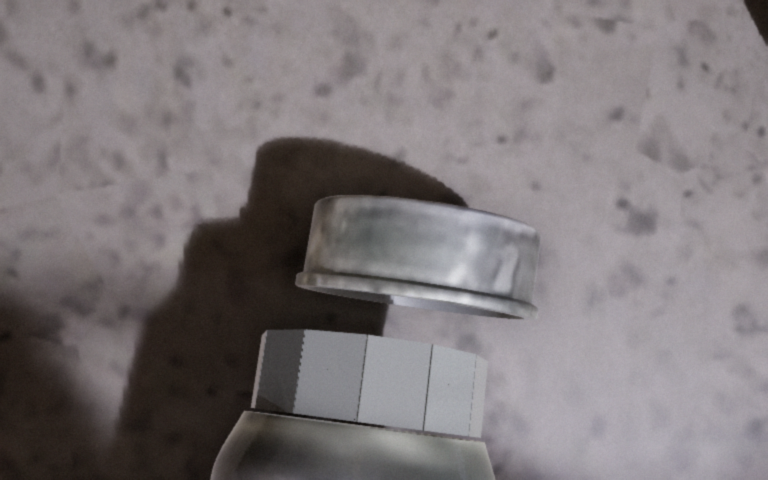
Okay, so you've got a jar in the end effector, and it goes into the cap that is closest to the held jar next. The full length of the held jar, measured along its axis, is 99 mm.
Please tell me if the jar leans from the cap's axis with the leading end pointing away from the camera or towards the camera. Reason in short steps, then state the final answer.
If it were straight, the jar would be seen about 90° from end-on
It's seen about 84° from end-on
Its back end leans 90 - 84 = 6° towards the camera, so its leading end points away from the camera
So: away
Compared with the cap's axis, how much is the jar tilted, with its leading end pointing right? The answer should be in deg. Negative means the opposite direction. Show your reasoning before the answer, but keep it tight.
Leading end at (373, 348)
20 mm back along its center line: (358, 475)
If it were straight, that would be at (356, 473)
The difference has a component of 2.1 px right
At about 6.32 px/mm, that's 2.1 / 6.32 = 0.3 mm
Its back end leans asin(0.3 / 20) = 1° that way, so its leading end points left
So: -1
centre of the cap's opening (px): (415, 301)
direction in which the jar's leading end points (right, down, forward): [0.12, -0.97, 0.22]
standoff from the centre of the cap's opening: 9.1 mm
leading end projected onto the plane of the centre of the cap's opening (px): (381, 293)
